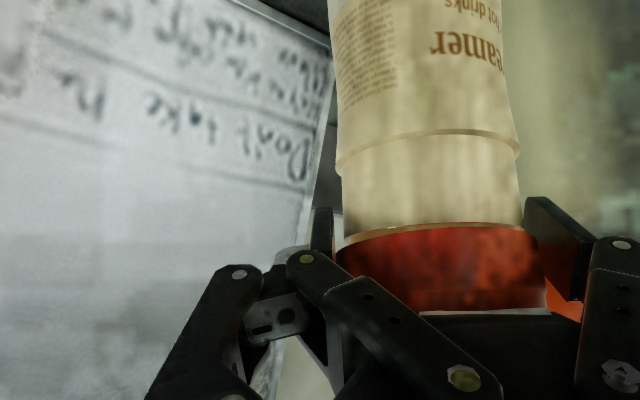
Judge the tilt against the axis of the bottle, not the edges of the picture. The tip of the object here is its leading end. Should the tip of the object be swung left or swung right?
It should be swung right.

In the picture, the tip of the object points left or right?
left

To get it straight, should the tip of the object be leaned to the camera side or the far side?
Lean it 5° to the camera side.

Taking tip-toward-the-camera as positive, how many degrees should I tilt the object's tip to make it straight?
5 degrees
